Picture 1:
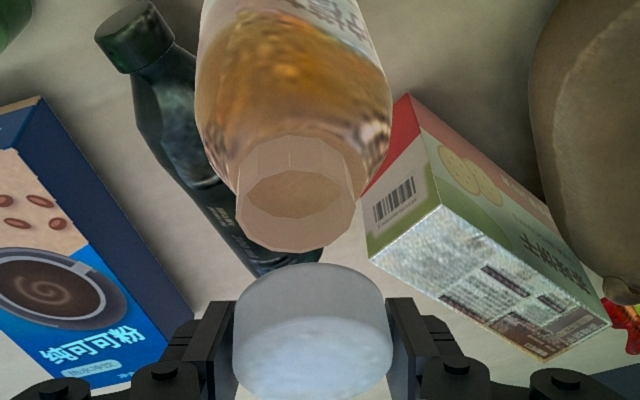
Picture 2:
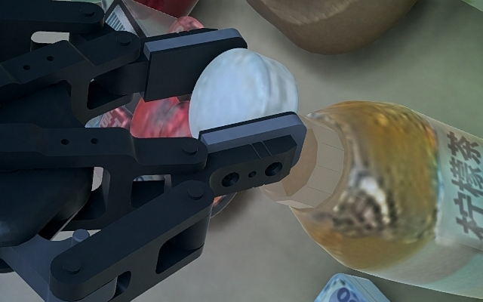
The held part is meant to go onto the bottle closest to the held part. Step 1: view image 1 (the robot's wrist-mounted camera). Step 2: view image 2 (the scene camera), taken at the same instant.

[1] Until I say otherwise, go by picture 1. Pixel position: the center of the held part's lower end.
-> [309, 311]
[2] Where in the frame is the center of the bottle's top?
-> [295, 212]
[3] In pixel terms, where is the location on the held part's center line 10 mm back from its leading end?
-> [312, 343]
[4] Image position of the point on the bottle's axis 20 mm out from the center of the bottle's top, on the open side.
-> [298, 267]
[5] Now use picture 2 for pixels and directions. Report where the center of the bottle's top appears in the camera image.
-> [286, 157]
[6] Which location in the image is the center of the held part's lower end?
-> [258, 113]
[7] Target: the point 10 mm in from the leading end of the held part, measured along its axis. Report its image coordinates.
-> [238, 106]
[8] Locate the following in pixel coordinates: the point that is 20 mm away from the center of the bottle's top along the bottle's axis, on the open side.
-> [248, 145]
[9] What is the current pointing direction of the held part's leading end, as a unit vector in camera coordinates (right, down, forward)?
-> [0.70, 0.23, 0.67]
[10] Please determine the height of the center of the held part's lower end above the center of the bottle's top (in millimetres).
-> 24.3
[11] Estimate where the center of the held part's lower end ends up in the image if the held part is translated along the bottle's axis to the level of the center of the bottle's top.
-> [304, 129]
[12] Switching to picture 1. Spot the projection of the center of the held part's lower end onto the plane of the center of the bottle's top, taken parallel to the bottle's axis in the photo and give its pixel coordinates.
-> [305, 244]
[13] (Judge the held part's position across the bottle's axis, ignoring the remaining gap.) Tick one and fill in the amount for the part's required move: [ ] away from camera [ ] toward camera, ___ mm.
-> Toward camera, 12.5 mm
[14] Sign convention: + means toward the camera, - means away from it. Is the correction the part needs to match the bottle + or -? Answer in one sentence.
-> The correction is +.
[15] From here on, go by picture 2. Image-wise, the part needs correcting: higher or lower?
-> Lower
